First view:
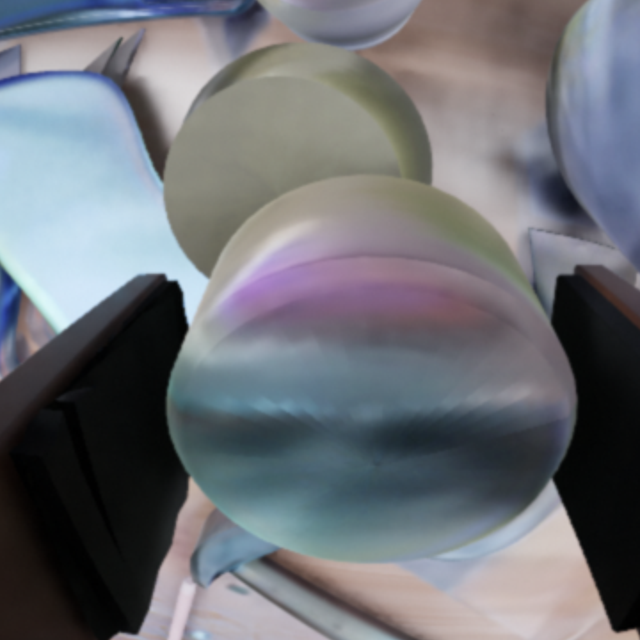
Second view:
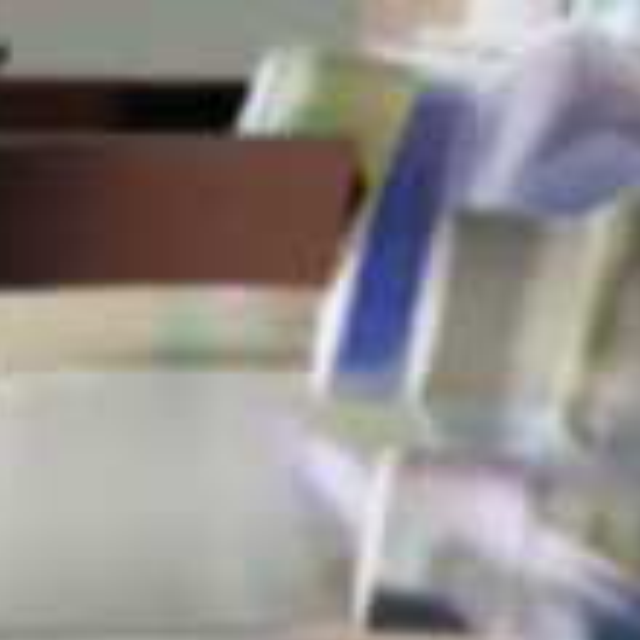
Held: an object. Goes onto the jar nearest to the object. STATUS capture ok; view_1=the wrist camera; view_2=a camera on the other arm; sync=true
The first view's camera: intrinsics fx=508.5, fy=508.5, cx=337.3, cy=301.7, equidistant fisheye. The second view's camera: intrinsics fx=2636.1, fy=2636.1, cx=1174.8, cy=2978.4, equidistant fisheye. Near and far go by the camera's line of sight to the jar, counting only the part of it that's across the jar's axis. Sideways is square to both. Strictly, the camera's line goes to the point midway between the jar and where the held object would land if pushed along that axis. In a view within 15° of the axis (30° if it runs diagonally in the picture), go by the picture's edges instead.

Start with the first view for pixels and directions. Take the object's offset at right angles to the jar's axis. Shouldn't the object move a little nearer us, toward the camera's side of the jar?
Yes
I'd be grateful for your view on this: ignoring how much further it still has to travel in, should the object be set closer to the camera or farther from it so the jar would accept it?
closer
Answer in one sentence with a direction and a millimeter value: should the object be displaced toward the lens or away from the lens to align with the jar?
It should be displaced 14.7 mm toward the lens.
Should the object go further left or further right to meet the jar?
left
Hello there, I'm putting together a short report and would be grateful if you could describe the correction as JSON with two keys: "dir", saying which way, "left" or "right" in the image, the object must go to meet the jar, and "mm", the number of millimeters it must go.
{"dir": "left", "mm": 17.8}
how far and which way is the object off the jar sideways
17.8 mm right
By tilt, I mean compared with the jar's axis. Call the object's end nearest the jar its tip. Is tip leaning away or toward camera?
toward
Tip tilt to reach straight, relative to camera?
10° away from the camera.
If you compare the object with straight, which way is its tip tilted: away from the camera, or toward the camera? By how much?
Toward the camera, 10 degrees
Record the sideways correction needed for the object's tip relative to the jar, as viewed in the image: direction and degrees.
Right, 3°
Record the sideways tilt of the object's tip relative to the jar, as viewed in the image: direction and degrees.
Left, 3°
